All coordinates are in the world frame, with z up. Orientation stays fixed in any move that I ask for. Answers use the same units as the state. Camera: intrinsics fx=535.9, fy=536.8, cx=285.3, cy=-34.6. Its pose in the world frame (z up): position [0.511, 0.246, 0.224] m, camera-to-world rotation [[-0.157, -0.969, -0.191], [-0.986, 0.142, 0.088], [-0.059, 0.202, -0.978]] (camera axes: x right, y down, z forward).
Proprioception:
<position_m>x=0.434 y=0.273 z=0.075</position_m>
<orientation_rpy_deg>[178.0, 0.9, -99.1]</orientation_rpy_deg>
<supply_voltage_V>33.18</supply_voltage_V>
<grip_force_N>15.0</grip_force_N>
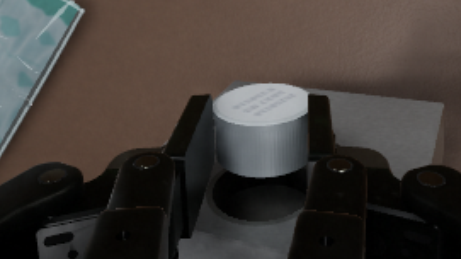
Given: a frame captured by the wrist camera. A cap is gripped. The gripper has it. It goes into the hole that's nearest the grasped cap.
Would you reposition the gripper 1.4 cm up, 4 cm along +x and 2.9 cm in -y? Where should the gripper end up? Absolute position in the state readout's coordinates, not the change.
x=0.474 y=0.244 z=0.089
